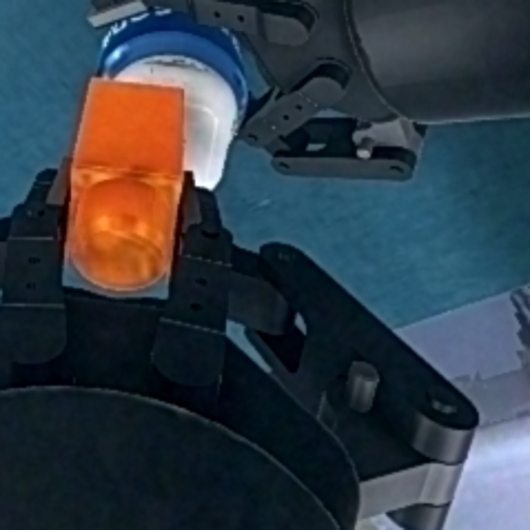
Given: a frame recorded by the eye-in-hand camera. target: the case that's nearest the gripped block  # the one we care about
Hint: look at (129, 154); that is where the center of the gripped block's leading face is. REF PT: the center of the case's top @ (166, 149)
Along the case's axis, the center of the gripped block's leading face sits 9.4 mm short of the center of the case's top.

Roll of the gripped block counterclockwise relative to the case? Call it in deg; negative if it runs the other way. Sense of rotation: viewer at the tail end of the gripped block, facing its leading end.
0
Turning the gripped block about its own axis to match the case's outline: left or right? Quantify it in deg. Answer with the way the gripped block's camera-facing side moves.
0 degrees
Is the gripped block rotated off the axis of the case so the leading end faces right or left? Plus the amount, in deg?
1 degree left
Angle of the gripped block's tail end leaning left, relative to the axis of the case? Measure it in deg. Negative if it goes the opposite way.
-1
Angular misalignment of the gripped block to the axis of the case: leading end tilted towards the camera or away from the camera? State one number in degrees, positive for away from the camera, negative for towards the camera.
-4
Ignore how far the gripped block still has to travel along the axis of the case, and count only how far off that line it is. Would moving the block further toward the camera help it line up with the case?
No
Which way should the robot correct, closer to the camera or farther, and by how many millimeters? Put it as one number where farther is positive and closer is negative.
+3.3 mm
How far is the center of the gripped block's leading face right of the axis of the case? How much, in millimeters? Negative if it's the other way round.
-12.8
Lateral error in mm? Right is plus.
-12.8 mm
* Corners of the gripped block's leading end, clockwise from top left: (91, 76), (184, 87), (161, 219), (83, 210)
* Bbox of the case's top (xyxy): [114, 95, 223, 199]
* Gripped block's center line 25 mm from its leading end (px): (123, 207)
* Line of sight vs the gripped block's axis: 42 degrees
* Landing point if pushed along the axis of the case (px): (131, 138)
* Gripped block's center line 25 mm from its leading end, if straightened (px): (122, 203)
